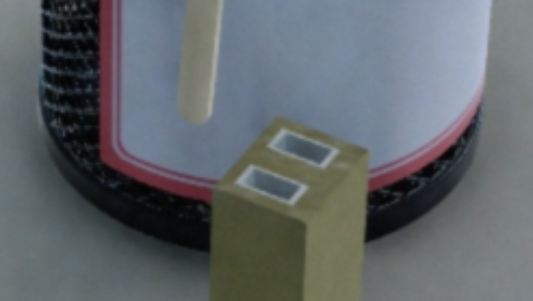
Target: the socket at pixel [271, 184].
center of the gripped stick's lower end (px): (192, 122)
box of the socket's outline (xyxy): [241, 168, 301, 201]
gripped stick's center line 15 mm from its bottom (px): (200, 43)
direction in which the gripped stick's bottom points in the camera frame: [-0.09, 0.79, 0.61]
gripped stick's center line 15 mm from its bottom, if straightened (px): (194, 49)
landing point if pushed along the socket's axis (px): (191, 163)
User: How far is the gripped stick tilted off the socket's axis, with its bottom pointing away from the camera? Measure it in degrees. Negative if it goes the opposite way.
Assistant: -7
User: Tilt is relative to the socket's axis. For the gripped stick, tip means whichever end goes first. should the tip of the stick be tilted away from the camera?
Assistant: yes
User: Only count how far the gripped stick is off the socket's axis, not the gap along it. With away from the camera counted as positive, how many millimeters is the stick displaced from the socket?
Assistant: 5 mm
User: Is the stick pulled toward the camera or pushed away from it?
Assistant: pushed
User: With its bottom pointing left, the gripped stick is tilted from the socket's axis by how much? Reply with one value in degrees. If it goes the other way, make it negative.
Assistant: 4
